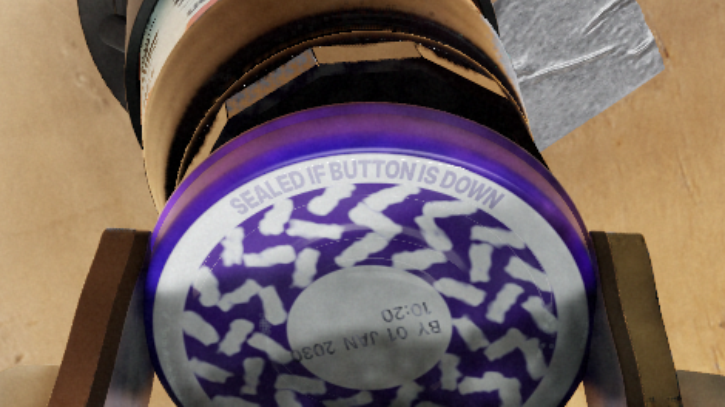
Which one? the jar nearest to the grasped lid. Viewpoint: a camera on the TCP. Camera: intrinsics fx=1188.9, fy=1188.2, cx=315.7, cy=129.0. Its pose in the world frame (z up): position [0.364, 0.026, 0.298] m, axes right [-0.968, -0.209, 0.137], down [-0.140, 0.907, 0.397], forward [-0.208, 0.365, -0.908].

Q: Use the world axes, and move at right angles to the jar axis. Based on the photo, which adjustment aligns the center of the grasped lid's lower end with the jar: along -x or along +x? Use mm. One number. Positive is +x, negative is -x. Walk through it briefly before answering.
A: Move right ≈ 3.4 mm, along [-0.86, -0.50, 0.00]
Move farther from the camera ≈ -2.4 mm, along [-0.50, 0.86, 0.00]
x: 3.4 × -0.86 + -2.4 × -0.5 = -1.7 mm
So: -1.7

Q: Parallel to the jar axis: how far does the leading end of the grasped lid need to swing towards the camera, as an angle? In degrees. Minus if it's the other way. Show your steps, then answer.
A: Leading end at [368, 293]
10 mm back along its center line: [369, 338]
If it were straight, that would be at [381, 330]
The difference has a component of 4.5 px farther from the camera
At about 5.82 px/mm, that's 4.5 / 5.82 = 0.8 mm
Its rear end leans asin(0.8 / 10) = 5° that way, so its leading end points closer to the camera
So: -5

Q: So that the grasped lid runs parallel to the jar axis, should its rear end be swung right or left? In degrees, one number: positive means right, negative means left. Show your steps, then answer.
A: Leading end at [368, 293]
10 mm back along its center line: [369, 338]
If it were straight, that would be at [381, 330]
The difference has a component of 13.6 px left
At about 7.0 px/mm, that's 13.6 / 7.0 = 1.9 mm
Its rear end leans asin(1.9 / 10) = 11° that way, so its leading end points right
So: 11

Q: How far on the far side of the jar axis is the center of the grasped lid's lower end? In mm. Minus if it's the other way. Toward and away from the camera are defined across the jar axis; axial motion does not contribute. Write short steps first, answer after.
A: Leading end at [368, 293], jar at [370, 234]
Gap along the axis ≈ 12.2 mm
Pushed straight on, it lands at [355, 253]
Its miss has a component of 12.9 px farther from the camera
Scale that way ≈ 5.42 px/mm
Offset = 12.9 / 5.42 = 2.4 mm
So: 2.4

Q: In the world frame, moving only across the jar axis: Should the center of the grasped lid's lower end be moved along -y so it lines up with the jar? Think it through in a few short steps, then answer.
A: Move right ≈ 3.4 mm, along [-0.86, -0.50, 0.00]
Move farther from the camera ≈ -2.4 mm, along [-0.50, 0.86, 0.00]
y: 3.4 × -0.5 + -2.4 × 0.86 = -3.8 mm
So: Yes

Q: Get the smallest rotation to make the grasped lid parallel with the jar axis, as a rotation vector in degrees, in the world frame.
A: [9, -7, 0]

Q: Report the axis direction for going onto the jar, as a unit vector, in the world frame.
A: [0.00, 0.00, -1.00]

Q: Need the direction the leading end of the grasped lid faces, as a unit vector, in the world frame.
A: [-0.13, -0.16, -0.98]

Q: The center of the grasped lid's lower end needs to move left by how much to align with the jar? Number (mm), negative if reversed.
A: -3.4

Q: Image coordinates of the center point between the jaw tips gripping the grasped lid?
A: [369, 252]

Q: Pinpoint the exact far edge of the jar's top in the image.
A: [422, 380]

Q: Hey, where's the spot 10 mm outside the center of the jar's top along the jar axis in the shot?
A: [382, 266]

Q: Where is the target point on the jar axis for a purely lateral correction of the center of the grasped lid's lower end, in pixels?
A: [385, 273]
